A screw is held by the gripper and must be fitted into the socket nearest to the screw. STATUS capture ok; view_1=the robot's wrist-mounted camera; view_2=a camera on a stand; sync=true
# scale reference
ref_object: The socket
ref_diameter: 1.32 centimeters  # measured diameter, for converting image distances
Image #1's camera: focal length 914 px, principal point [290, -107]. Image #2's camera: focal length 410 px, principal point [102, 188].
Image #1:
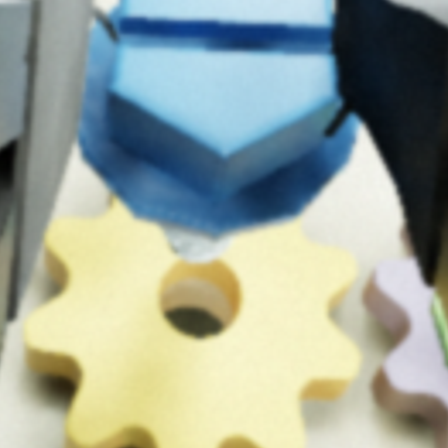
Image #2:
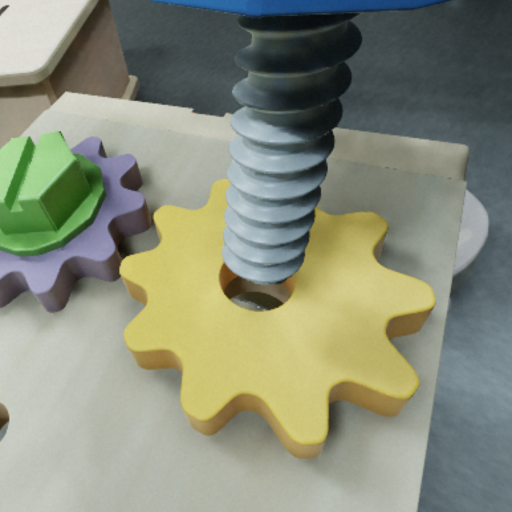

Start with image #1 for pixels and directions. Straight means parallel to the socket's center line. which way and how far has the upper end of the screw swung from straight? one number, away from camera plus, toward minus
-9°
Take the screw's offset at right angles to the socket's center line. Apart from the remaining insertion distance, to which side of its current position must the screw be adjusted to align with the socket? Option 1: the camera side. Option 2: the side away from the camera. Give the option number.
1
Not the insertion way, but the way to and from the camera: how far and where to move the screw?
4 mm closer to the camera
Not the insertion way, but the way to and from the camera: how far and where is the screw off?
4 mm too far from the camera
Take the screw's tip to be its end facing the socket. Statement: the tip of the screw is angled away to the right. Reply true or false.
true
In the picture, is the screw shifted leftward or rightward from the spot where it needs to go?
It's shifted leftward.
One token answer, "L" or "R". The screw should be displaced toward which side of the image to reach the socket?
R
